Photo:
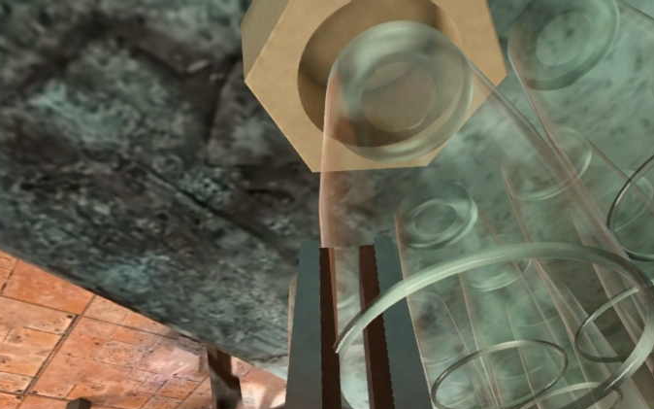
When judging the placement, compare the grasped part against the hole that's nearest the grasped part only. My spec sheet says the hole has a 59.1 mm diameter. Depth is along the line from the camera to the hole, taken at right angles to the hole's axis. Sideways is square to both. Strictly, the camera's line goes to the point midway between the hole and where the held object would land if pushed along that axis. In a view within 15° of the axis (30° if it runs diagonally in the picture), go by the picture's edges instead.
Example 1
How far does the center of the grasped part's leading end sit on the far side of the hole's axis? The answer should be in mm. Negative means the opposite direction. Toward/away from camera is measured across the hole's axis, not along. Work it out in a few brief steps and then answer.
Leading end at x=395, y=89, hole at x=382, y=78
Gap along the axis ≈ 13.5 mm
Pushed straight in, it lands at x=386, y=68
Its miss has a component of 7.0 px towards the camera
Scale that way ≈ 2.51 px/mm
Offset = 7.0 / 2.51 = 2.8 mm
Answer: -2.8

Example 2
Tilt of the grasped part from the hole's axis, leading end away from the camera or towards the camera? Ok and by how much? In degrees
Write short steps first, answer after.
If it were straight, the grasped part would be seen about 34° from end-on
It's seen about 30° from end-on
Its tail end leans 34 - 30 = 4° towards the camera, so its leading end points away from the camera
Answer: Away, 4 deg

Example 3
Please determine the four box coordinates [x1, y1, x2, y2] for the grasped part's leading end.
[326, 19, 463, 147]

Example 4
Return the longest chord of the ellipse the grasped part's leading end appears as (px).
142 px

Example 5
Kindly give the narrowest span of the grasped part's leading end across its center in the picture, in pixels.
123 px

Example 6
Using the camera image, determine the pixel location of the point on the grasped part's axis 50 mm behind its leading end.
x=429, y=181

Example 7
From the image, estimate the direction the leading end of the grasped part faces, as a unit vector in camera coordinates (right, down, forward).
[-0.11, -0.67, 0.73]

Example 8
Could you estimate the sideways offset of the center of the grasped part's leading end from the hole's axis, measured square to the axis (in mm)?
3.9 mm
